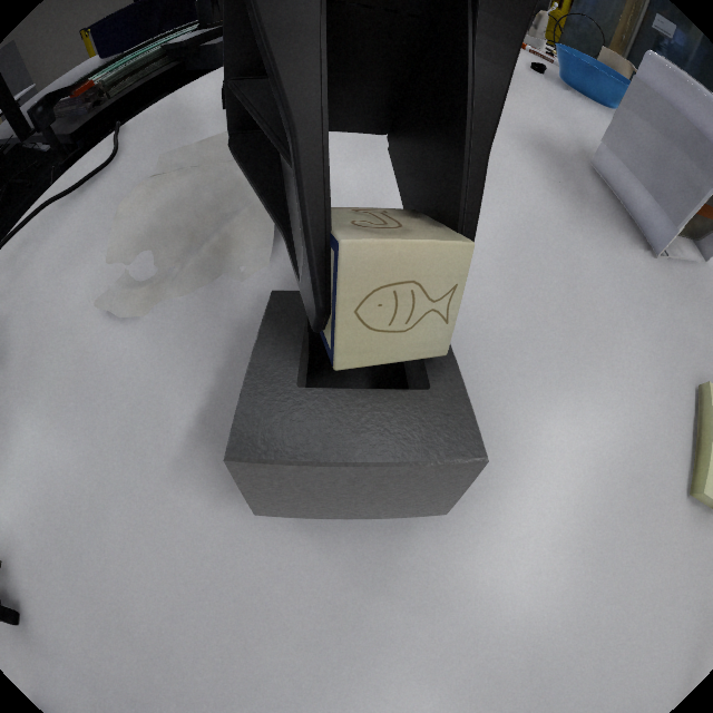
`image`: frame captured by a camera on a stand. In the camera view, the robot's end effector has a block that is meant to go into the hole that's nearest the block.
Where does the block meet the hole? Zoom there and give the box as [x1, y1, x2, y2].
[230, 110, 550, 430]
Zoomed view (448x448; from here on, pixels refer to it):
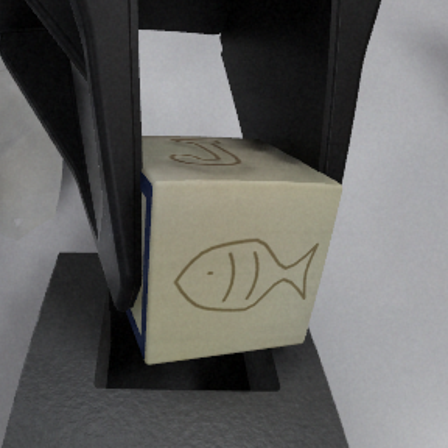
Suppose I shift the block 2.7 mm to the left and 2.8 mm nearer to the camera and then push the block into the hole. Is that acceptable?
No. Swing the block's tail end 5 degrees nearer to the camera, pivoting on its leading end. Roll it 15 degrees clockwise, as seen from its tail end. Then make that move, and guide it straight in.
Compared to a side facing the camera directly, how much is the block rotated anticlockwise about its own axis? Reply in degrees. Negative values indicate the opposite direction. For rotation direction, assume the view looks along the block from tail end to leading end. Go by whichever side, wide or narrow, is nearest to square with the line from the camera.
23
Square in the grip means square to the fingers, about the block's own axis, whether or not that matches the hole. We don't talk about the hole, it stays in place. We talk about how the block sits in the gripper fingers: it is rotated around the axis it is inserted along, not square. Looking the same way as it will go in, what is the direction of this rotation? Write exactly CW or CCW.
CCW
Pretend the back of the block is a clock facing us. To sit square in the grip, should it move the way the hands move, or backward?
It should move the way the hands move, 2°.
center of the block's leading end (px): (201, 308)
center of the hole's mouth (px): (185, 327)
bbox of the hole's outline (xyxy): [93, 278, 281, 391]
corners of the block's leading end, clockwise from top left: (112, 277), (241, 267), (305, 344), (144, 367)
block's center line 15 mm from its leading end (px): (210, 234)
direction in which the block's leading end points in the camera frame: [-0.07, 0.79, 0.60]
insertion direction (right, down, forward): [-0.06, 0.73, 0.68]
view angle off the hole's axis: 50 degrees
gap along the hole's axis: 2.9 mm
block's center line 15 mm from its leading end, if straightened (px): (210, 238)
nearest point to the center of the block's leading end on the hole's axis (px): (186, 315)
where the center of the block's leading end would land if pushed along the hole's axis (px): (200, 319)
